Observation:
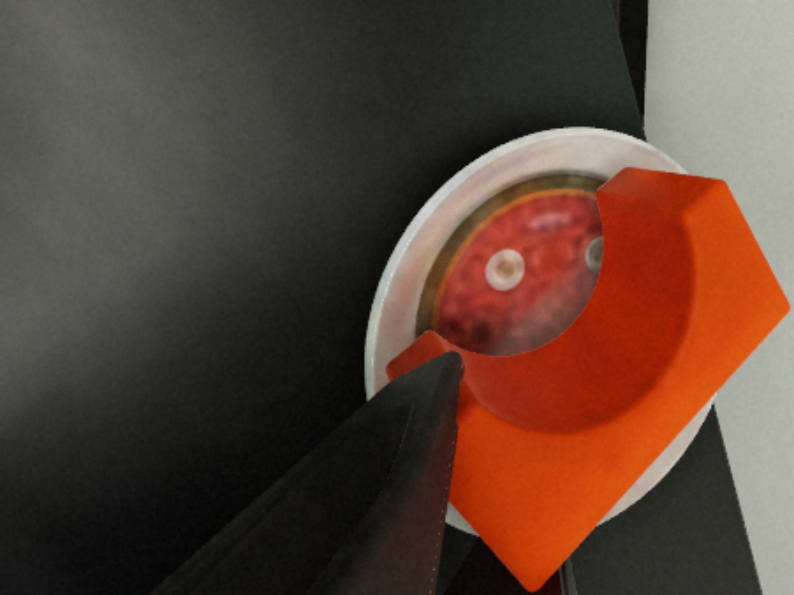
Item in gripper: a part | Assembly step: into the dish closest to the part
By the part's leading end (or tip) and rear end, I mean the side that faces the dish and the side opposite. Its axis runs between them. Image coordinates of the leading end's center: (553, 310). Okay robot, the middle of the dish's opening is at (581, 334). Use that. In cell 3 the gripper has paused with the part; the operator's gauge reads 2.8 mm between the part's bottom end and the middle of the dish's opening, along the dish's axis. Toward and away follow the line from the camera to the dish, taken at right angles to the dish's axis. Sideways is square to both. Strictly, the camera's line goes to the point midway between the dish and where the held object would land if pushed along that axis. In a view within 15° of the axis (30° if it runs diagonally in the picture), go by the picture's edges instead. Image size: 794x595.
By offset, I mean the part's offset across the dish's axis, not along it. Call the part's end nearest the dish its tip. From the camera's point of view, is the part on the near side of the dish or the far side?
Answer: The near side.
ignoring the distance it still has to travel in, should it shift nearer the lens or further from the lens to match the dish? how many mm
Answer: further from the lens, 10.5 mm
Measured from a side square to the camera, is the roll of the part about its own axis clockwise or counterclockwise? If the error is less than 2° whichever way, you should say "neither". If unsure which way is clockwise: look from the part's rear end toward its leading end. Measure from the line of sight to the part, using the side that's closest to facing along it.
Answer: Clockwise
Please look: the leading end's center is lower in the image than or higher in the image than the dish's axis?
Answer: Higher
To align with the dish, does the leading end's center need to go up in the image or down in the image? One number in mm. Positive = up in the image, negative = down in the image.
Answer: -0.6
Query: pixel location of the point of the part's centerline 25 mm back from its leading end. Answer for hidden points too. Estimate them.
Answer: (621, 361)
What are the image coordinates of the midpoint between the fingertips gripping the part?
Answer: (479, 448)
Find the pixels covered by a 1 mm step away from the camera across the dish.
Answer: 4.0
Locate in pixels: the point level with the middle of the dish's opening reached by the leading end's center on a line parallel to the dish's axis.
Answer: (547, 306)
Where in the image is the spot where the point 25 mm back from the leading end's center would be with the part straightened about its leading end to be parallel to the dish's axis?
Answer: (622, 359)
